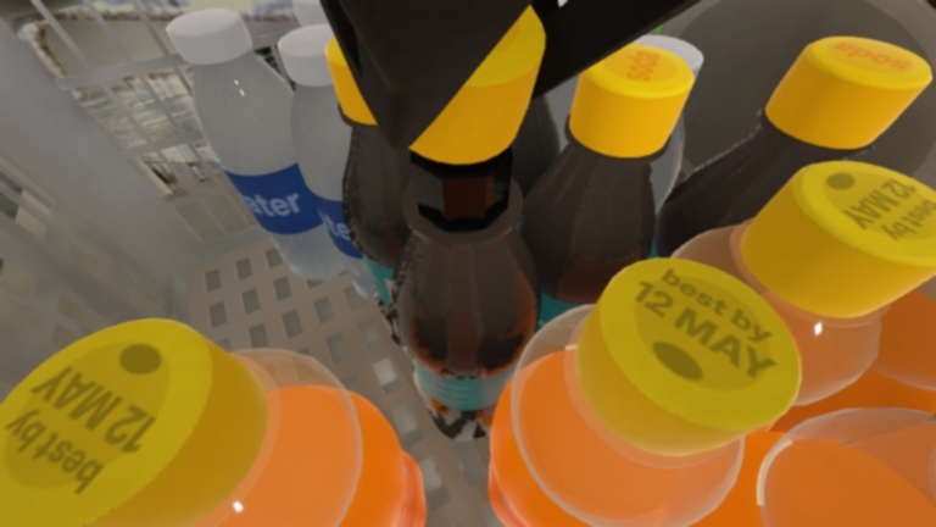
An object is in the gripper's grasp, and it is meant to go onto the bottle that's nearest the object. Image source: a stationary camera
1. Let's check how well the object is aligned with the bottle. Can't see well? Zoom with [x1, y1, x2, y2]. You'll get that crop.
[330, 20, 540, 230]
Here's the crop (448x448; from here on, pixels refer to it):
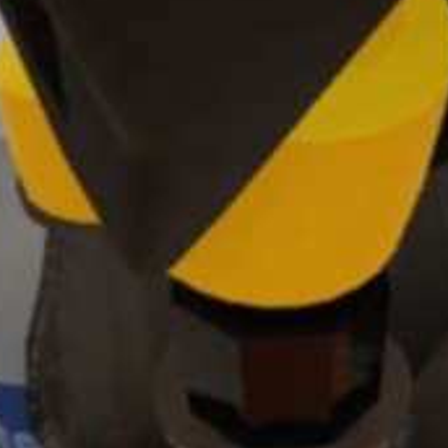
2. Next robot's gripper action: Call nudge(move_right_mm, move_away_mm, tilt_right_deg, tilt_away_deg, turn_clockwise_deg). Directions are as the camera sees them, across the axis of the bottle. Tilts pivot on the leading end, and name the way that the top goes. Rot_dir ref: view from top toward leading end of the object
nudge(0.9, -3.2, -7, 13, 0)
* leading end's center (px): [265, 193]
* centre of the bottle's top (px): [278, 268]
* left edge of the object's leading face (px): [119, 184]
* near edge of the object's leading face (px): [265, 307]
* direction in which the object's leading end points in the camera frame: [-0.12, 0.40, 0.91]
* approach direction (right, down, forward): [0.01, 0.60, 0.80]
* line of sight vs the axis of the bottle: 55°
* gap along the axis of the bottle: 6.3 mm
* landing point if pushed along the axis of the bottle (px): [268, 250]
